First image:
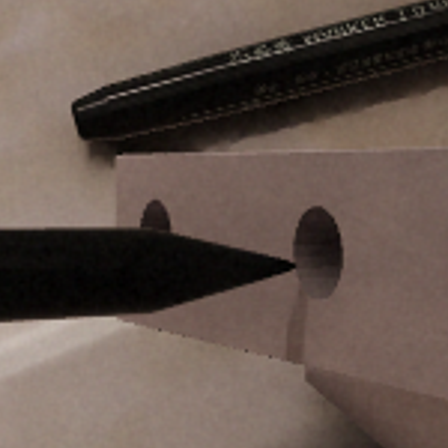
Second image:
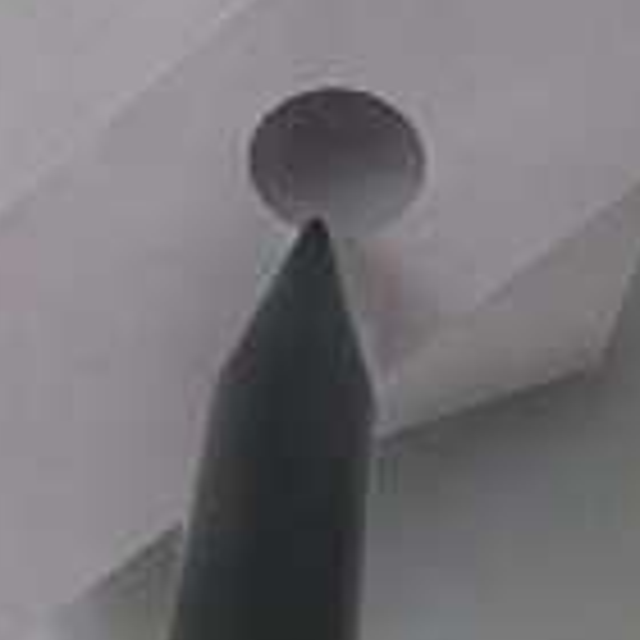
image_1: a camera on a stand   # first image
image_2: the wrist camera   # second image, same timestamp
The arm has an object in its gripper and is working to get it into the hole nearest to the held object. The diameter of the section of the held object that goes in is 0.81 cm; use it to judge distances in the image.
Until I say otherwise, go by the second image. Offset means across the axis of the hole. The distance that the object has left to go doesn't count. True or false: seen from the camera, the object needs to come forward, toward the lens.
True
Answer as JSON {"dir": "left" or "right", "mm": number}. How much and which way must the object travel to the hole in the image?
{"dir": "right", "mm": 1}
